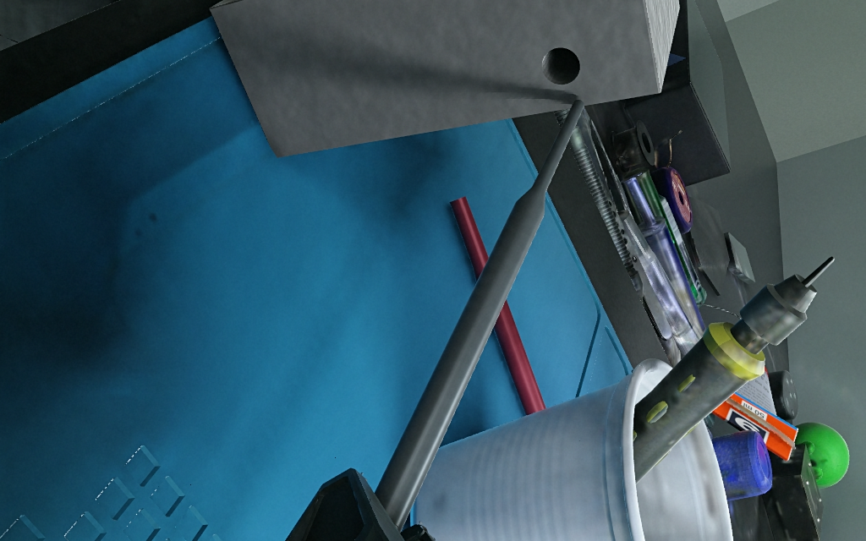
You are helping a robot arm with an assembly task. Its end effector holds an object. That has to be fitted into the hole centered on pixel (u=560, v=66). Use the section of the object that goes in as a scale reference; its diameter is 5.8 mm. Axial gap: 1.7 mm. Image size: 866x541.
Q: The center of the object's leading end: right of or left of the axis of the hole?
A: Right
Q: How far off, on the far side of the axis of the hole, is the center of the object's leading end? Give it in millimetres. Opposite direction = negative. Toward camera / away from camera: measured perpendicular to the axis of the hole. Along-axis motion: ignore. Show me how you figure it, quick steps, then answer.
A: Leading end at (578, 104), hole at (560, 66)
Gap along the axis ≈ 1.7 mm
Pushed straight in, it lands at (580, 101)
Its miss has a component of 24.0 px away from the camera
Scale that way ≈ 4.51 px/mm
Offset = 24.0 / 4.51 = 5.3 mm
So: +5.3
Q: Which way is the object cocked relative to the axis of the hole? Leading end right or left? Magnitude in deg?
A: Right, 1°
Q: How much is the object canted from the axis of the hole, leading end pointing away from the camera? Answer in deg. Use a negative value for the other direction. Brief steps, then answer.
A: If it were straight, the object would be seen about 25° from end-on
It's seen about 39° from end-on
Its rear end leans 39 - 25 = 14° away from the camera, so its leading end points toward the camera
So: -14
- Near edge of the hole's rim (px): (568, 49)
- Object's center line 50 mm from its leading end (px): (498, 274)
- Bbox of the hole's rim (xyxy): [541, 47, 580, 84]
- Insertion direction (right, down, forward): [0.31, -0.56, 0.77]
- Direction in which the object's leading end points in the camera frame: [0.39, -0.72, 0.58]
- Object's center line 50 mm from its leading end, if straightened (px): (527, 227)
